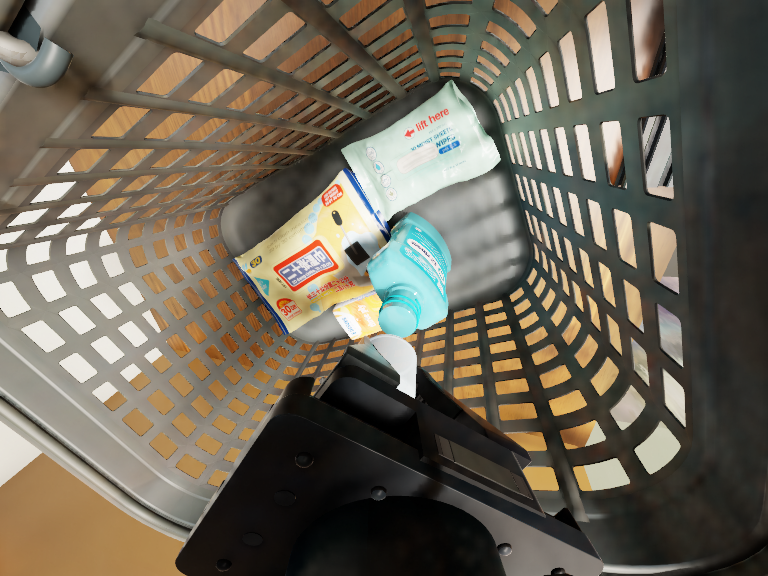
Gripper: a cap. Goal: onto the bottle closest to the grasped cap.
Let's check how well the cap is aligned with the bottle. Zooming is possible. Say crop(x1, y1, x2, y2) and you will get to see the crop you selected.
crop(350, 280, 460, 390)
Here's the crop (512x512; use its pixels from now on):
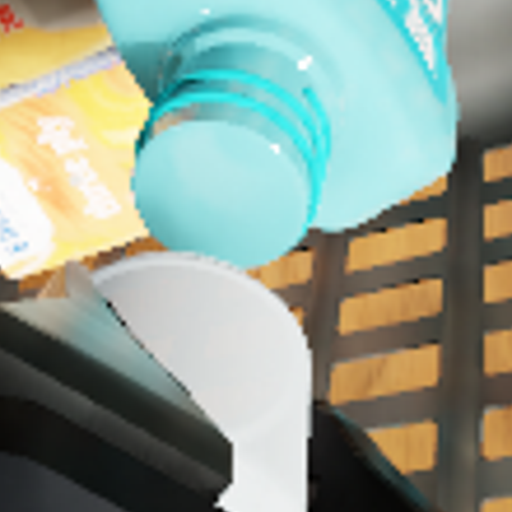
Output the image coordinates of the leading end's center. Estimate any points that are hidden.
[177, 341]
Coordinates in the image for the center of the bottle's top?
[216, 201]
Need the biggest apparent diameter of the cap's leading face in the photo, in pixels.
229 px
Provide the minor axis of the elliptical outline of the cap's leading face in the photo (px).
171 px
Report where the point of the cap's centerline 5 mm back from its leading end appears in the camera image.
[174, 369]
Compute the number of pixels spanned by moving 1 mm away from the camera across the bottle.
5.5
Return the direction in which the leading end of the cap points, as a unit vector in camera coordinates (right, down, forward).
[0.10, -0.49, 0.86]
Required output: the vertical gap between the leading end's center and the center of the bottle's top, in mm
23.8 mm
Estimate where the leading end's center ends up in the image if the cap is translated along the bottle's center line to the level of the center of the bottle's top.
[213, 232]
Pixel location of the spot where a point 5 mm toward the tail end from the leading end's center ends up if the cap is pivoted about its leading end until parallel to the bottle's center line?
[169, 368]
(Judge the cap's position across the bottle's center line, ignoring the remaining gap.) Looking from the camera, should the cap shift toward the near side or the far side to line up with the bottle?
Near side
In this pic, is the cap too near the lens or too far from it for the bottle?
Too far
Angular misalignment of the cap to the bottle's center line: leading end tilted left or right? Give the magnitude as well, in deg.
Left, 8 degrees
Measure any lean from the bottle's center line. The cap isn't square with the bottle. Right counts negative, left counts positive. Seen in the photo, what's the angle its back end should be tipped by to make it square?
8°
